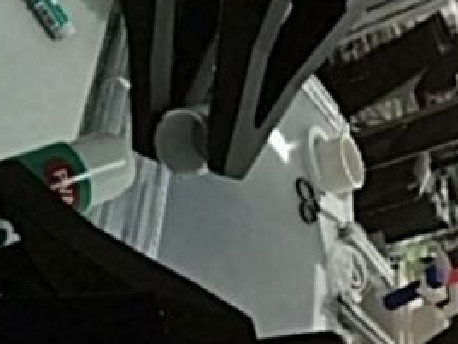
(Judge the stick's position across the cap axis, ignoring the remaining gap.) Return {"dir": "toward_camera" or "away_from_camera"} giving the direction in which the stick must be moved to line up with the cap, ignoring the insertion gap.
{"dir": "toward_camera"}

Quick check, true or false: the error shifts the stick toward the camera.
False

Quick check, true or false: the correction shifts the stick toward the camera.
True

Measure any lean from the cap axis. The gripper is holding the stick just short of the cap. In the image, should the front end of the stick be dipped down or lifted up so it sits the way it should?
down

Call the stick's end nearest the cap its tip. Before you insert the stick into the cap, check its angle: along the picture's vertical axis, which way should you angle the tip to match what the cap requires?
Down

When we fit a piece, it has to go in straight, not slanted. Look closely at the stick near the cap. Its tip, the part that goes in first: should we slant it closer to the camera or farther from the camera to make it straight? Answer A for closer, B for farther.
B

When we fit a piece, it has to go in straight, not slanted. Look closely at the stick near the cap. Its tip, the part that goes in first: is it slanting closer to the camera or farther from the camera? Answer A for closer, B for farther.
A
